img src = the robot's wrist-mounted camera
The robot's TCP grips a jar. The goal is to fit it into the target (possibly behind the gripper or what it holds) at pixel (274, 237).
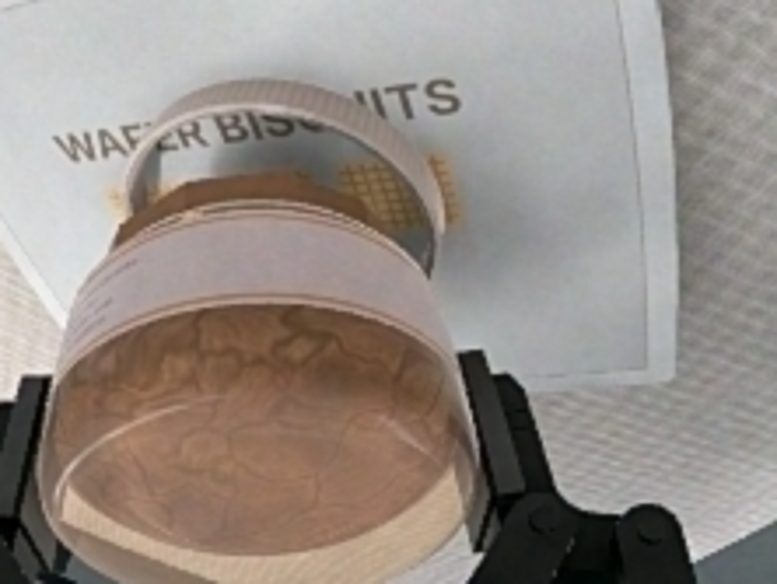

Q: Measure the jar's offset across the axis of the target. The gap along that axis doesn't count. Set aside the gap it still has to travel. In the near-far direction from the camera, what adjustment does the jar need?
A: Move it nearer the camera.
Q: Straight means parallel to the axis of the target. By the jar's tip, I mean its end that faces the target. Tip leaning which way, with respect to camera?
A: Away from the camera.
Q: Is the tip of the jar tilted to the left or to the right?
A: The tip is tilted to the left.
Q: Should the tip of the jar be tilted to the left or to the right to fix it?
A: The tip should be tilted to the right.
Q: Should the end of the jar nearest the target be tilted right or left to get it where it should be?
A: right
